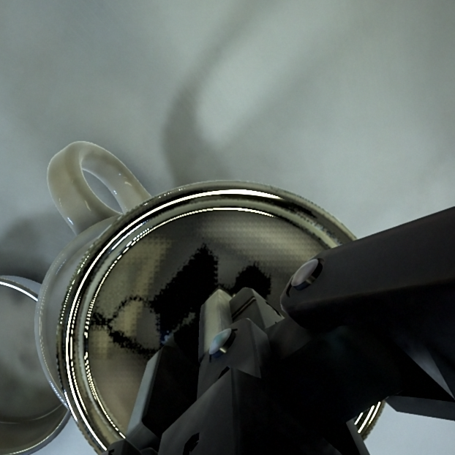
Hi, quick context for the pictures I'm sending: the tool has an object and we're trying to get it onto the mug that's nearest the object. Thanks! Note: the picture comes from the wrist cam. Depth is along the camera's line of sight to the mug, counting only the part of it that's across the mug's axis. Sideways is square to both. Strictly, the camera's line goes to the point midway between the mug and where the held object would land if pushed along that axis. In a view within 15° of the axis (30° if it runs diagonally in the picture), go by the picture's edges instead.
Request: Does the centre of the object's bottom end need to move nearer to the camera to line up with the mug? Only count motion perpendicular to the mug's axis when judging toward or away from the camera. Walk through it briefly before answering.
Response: Leading end at (227, 348), mug at (151, 334)
Gap along the axis ≈ 15.1 mm
Pushed straight on, it lands at (231, 330)
Its miss has a component of 38.5 px nearer to the camera
Scale that way ≈ 2.92 px/mm
Offset = 38.5 / 2.92 = 13.2 mm
So: no
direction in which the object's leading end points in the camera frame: [-0.02, -0.10, 0.99]
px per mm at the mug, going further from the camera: 2.9
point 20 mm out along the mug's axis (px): (133, 358)
